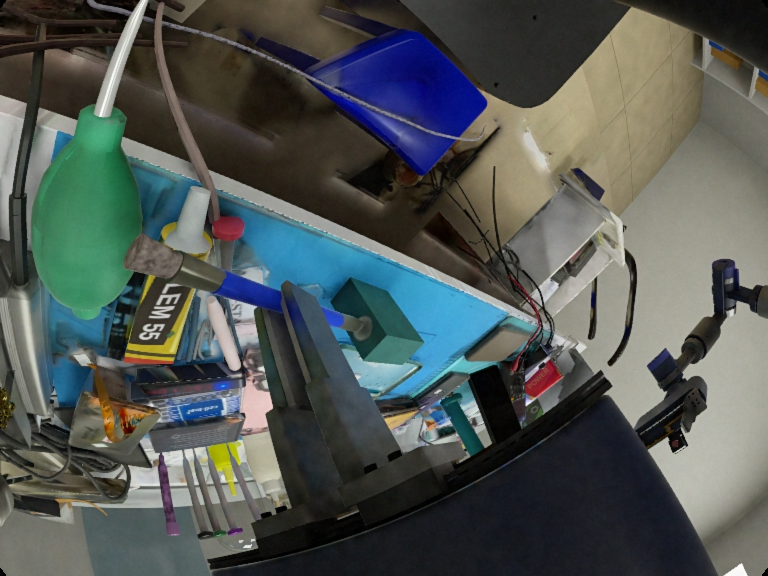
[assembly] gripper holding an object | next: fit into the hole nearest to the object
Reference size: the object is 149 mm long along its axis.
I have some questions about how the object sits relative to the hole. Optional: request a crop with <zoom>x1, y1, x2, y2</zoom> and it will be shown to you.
<zoom>300, 280, 400, 380</zoom>
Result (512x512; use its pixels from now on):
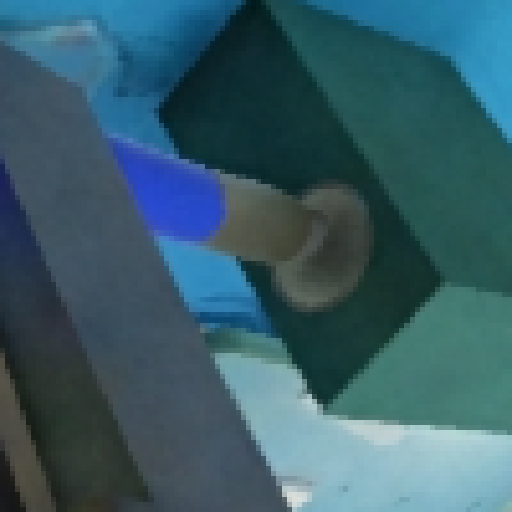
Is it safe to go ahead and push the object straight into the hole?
No. Tilt the object's tail end 18° away from the camera, pivoting on its leading end. Shift the object 2.1 mm toward the camera. Then slide it straight in.
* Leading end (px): [298, 235]
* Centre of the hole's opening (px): [319, 246]
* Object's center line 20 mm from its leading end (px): [222, 213]
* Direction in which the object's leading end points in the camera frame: [0.36, 0.23, 0.90]
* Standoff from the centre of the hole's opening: 1.8 mm
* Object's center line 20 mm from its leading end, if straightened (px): [180, 209]
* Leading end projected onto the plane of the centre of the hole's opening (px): [308, 238]
